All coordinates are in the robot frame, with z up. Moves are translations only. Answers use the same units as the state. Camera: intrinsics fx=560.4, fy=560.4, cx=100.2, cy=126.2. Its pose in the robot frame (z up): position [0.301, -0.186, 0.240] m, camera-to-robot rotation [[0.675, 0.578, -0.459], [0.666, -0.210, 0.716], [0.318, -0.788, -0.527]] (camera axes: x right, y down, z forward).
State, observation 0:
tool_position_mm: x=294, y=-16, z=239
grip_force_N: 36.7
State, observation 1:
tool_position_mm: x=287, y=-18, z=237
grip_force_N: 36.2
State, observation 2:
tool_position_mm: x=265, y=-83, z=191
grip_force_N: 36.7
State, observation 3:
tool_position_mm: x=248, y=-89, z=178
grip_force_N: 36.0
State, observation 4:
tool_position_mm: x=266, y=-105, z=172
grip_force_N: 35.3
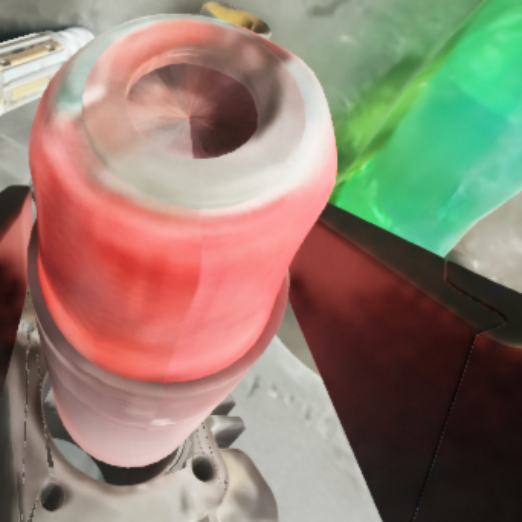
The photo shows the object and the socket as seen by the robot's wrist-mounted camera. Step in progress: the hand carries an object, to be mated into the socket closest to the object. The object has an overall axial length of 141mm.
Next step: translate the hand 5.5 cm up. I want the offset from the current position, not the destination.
x=0, y=0, z=55
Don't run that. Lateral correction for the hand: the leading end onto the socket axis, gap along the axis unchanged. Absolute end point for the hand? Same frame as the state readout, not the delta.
x=266, y=-105, z=172
